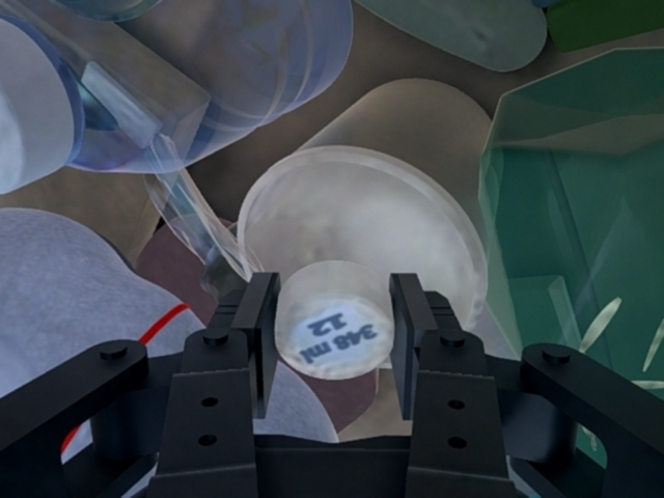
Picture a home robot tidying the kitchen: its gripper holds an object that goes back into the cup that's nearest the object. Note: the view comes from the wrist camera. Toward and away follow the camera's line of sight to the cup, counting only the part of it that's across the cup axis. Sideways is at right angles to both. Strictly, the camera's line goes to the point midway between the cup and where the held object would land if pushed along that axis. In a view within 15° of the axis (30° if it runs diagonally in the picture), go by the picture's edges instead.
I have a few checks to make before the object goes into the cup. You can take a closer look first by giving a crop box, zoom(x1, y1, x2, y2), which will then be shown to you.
zoom(180, 128, 550, 498)
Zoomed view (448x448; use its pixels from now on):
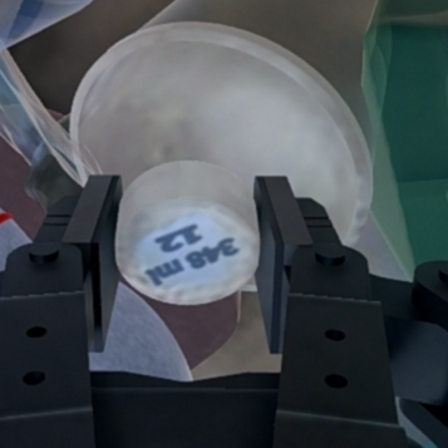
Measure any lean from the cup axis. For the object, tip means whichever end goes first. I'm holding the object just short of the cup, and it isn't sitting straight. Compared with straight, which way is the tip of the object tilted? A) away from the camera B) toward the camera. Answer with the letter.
A
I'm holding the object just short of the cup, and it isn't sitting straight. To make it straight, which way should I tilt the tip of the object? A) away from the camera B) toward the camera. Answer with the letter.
B
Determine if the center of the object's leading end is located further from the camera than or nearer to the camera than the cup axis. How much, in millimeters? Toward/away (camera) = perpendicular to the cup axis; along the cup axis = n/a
Further, 0.1 mm
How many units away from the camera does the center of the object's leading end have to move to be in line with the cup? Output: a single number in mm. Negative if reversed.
-0.1
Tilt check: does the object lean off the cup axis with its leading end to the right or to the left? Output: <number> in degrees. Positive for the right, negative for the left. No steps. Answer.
-19
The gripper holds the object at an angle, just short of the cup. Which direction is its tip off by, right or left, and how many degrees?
Left, 19 degrees
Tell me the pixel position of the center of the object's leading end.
[187, 214]
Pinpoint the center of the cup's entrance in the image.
[209, 175]
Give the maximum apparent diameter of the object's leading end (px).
138 px
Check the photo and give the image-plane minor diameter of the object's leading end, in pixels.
105 px
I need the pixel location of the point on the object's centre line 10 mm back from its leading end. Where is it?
[187, 245]
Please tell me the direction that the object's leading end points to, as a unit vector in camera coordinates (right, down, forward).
[0.00, -0.57, 0.82]
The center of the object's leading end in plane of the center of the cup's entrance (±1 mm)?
No
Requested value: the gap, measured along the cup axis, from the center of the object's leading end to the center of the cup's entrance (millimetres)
15.0 mm
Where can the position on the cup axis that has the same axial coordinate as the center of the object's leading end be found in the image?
[186, 213]
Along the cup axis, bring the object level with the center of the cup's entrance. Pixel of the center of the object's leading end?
[210, 175]
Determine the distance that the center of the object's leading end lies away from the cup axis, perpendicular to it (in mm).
0.3 mm
